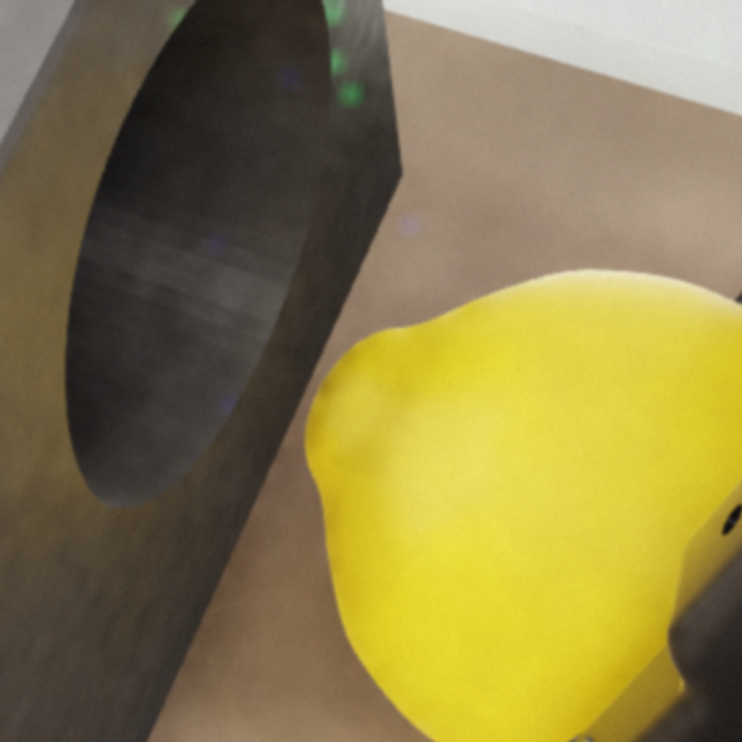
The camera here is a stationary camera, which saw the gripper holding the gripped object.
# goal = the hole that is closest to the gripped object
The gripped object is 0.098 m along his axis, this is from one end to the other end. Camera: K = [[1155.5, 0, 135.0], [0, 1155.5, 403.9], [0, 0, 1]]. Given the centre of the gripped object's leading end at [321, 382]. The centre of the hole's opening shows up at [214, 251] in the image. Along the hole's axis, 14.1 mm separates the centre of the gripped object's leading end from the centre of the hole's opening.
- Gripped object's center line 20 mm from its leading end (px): [464, 465]
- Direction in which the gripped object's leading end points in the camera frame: [-0.84, -0.51, 0.20]
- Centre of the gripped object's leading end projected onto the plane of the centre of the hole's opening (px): [220, 345]
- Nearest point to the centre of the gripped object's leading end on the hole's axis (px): [326, 288]
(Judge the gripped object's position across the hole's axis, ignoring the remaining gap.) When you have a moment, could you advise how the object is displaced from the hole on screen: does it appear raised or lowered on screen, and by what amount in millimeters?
Lowered, 10.6 mm
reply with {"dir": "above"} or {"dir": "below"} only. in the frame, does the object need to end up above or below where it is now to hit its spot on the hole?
{"dir": "above"}
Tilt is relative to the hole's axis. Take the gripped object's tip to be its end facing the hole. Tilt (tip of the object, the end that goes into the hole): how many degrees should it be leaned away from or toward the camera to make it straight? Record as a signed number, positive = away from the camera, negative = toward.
9°
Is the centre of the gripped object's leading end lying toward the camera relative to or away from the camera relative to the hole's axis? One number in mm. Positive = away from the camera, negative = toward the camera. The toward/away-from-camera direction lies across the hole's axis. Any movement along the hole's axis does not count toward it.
13.5
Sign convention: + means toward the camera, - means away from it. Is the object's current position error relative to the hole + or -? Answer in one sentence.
The error is -.
